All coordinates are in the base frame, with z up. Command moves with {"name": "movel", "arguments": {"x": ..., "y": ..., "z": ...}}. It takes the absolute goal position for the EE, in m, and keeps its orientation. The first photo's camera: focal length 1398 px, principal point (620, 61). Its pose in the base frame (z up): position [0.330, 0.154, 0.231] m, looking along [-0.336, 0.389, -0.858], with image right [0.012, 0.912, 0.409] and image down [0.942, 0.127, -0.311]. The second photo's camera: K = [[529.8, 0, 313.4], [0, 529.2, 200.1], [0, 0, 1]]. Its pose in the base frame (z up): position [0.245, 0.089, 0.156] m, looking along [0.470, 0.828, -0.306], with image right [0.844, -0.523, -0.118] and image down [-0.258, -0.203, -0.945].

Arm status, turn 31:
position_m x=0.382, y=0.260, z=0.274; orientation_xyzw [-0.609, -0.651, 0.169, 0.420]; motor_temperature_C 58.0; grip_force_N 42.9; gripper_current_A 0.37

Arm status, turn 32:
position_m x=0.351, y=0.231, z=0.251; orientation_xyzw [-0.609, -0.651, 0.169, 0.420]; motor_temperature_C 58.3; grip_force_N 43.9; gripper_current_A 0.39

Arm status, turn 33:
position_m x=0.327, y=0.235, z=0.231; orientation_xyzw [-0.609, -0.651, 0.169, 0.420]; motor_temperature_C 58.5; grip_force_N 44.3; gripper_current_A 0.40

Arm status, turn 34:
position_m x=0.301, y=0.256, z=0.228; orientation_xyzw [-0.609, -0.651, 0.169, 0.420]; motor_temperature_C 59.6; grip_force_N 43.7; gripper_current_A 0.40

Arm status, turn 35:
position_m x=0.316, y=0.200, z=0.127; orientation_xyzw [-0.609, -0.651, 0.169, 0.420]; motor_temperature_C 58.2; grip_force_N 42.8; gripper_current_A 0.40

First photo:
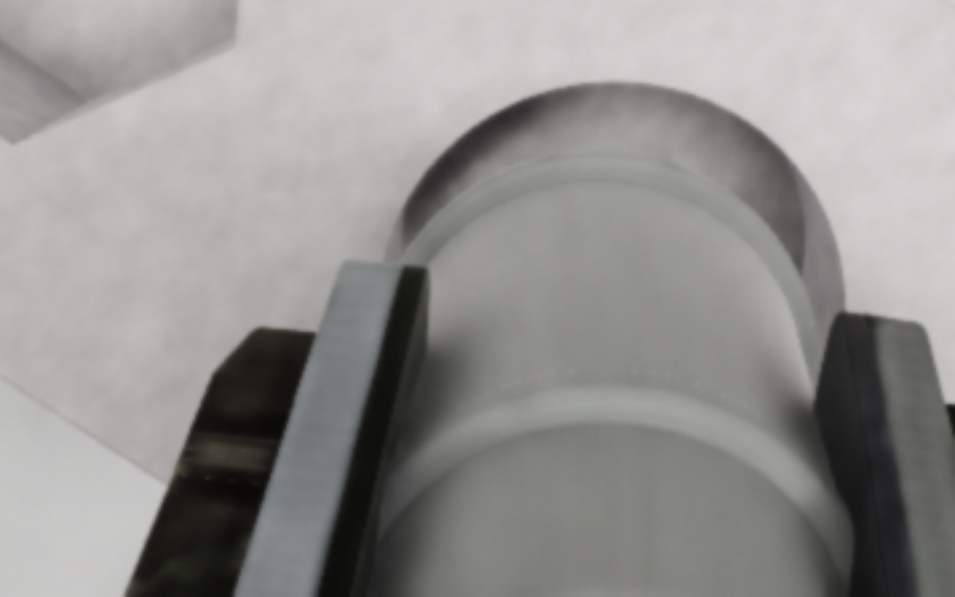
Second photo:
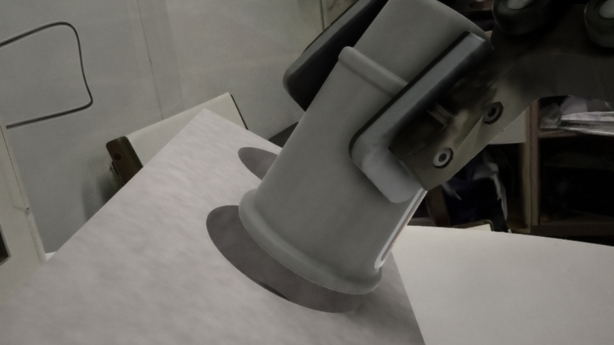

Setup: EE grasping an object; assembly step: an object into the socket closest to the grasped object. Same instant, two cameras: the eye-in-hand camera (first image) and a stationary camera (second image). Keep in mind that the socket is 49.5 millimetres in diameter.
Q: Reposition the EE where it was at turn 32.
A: {"name": "movel", "arguments": {"x": 0.351, "y": 0.231, "z": 0.251}}
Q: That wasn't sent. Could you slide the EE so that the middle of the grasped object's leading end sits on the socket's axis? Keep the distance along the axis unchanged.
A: {"name": "movel", "arguments": {"x": 0.313, "y": 0.201, "z": 0.129}}
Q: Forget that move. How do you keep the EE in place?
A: {"name": "movel", "arguments": {"x": 0.316, "y": 0.200, "z": 0.127}}
